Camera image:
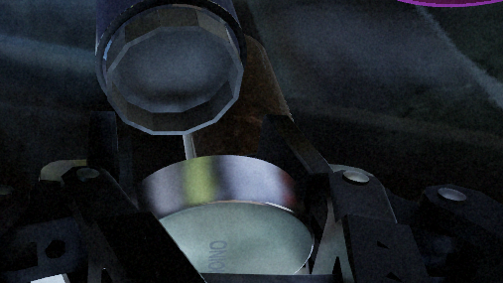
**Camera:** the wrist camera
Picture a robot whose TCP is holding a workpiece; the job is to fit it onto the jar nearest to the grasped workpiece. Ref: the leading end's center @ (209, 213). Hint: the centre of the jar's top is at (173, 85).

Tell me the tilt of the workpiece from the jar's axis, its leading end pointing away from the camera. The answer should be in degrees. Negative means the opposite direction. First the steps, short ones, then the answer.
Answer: Leading end at (209, 213)
10 mm back along its center line: (215, 248)
If it were straight, that would be at (215, 246)
The difference has a component of 2.3 px away from the camera
At about 2.61 px/mm, that's 2.3 / 2.61 = 0.9 mm
Its rear end leans asin(0.9 / 10) = 5° that way, so its leading end points towards the camera
Answer: -5

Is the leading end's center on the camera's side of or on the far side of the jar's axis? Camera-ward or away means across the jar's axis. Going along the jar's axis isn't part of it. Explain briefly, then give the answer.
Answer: Leading end at (209, 213), jar at (173, 85)
Gap along the axis ≈ 34.2 mm
Pushed straight on, it lands at (192, 122)
Its miss has a component of 40.2 px away from the camera
Scale that way ≈ 2.76 px/mm
Offset = 40.2 / 2.76 = 14.6 mm
Answer: far side

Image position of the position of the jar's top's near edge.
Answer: (163, 26)

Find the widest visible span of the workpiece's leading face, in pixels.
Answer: 182

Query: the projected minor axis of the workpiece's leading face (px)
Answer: 103

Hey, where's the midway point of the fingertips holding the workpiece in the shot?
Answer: (183, 140)

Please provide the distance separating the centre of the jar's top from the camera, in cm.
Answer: 15.6 cm

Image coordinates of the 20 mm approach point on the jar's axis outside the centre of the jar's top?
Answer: (181, 133)

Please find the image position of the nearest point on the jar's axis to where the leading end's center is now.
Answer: (187, 174)

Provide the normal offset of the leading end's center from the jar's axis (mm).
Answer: 15.0
